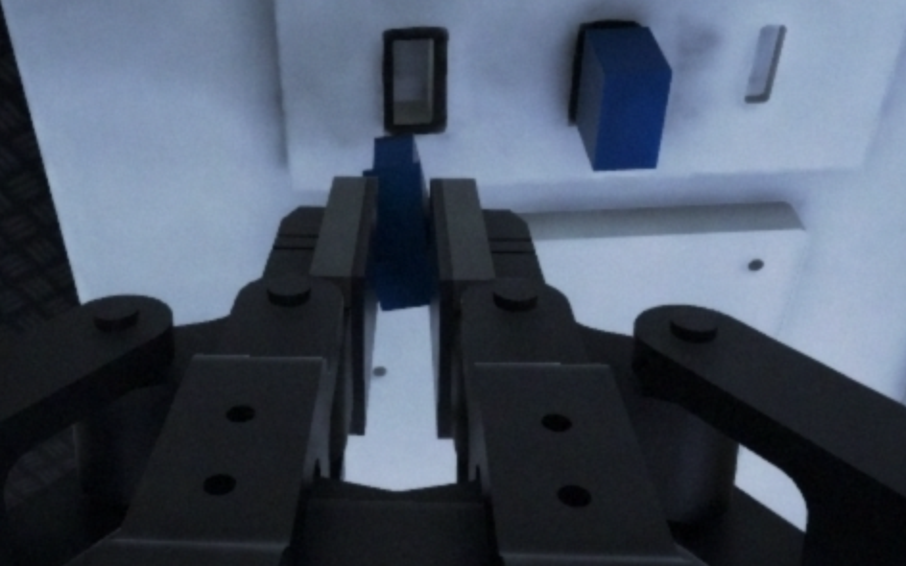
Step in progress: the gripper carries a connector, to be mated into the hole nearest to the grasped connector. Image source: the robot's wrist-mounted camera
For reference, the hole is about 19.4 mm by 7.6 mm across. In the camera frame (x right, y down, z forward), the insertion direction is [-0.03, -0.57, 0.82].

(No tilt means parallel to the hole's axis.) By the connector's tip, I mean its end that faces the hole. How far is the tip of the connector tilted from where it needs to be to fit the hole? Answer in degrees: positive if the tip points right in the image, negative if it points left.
+4°
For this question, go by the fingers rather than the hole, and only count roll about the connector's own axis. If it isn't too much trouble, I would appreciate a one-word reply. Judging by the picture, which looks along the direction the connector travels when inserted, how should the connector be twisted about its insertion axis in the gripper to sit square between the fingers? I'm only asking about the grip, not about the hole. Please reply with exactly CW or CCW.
CW
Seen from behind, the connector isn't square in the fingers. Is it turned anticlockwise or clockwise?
anticlockwise
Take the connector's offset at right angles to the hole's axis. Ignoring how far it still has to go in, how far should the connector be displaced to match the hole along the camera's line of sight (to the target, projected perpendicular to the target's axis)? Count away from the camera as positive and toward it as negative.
-2.6 mm
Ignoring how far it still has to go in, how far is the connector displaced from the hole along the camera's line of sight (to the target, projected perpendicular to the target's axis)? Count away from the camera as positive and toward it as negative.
+2.6 mm
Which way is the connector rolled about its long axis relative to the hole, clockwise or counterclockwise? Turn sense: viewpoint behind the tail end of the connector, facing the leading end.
Counterclockwise
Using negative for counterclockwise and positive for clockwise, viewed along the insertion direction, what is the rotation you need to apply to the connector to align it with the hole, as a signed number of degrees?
+11°
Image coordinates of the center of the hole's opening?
(413, 84)
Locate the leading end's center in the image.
(404, 177)
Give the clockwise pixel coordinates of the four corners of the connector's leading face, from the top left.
(374, 137), (413, 131), (433, 216), (396, 221)
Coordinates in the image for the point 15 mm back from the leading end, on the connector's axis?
(404, 236)
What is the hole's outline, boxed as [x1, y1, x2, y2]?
[392, 38, 434, 127]
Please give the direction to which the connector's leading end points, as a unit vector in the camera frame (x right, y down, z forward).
[0.04, -0.56, 0.83]
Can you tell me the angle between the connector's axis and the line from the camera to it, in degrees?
38
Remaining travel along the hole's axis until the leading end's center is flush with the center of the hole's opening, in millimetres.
24.1 mm
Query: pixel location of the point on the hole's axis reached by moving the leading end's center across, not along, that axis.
(424, 163)
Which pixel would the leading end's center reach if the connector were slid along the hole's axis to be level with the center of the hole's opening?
(395, 97)
